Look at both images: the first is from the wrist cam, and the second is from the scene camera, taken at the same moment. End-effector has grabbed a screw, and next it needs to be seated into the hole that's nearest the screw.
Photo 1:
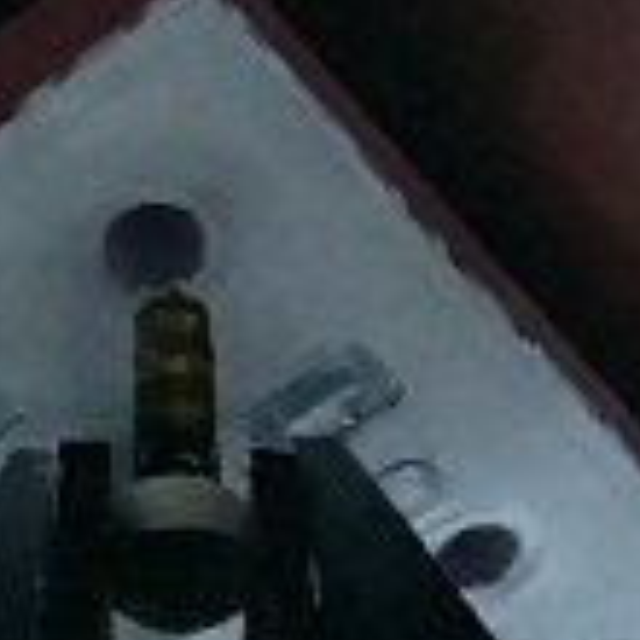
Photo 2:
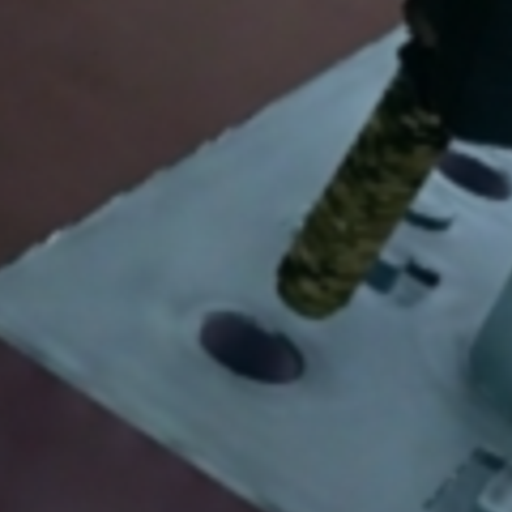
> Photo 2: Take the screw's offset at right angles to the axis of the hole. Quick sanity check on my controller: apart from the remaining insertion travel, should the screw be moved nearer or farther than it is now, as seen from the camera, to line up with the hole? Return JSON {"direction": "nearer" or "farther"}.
{"direction": "nearer"}

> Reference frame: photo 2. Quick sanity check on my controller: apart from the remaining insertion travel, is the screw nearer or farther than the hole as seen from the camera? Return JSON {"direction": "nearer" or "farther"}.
{"direction": "farther"}

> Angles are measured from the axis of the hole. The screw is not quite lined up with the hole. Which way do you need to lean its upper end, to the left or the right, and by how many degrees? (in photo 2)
To the left, 5°

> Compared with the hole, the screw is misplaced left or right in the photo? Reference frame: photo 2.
Right

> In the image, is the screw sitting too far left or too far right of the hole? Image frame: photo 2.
Right

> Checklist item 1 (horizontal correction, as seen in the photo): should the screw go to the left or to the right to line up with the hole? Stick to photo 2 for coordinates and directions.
Left

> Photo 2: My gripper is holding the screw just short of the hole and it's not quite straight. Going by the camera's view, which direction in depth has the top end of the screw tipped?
Toward the camera

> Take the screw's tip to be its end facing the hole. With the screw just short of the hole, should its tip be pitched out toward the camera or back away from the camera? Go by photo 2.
Out toward the camera

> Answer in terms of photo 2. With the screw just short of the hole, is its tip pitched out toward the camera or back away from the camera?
Back away from the camera
